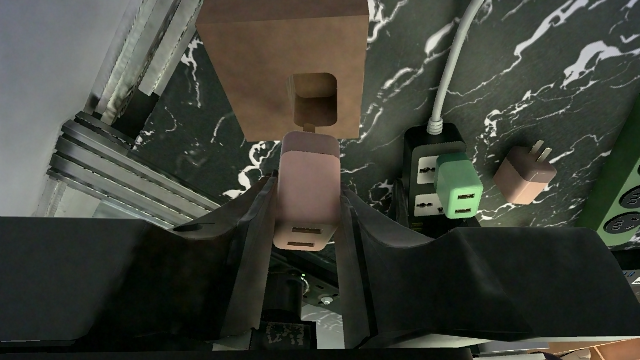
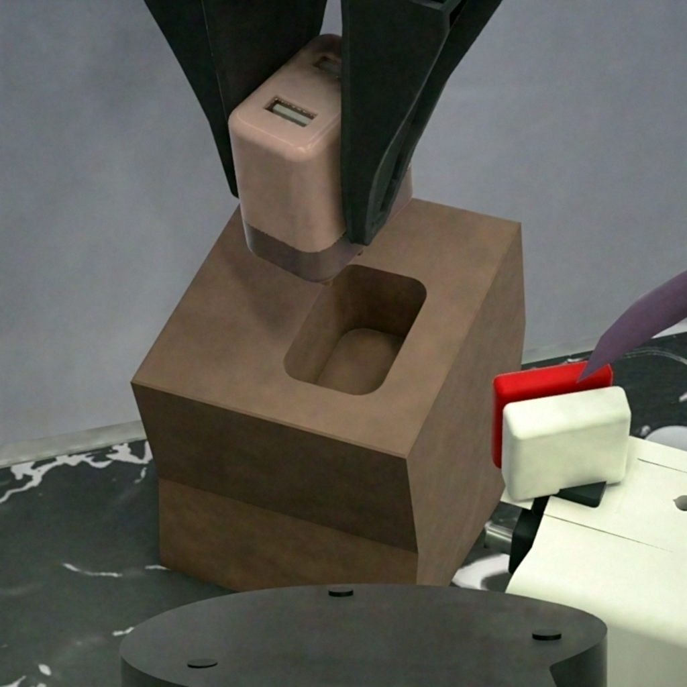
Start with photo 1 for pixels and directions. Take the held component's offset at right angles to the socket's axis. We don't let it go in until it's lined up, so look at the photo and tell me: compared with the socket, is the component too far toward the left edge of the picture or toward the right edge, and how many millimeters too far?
Toward the left edge, 2.8 mm
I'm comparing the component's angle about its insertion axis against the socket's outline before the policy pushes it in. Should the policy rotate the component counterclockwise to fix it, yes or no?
Yes.
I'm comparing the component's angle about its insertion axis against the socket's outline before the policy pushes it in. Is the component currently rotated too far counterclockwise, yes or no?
No.
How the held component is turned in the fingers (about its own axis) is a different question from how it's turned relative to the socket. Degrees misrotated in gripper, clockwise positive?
+9°
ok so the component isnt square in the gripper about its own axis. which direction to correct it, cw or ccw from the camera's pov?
ccw
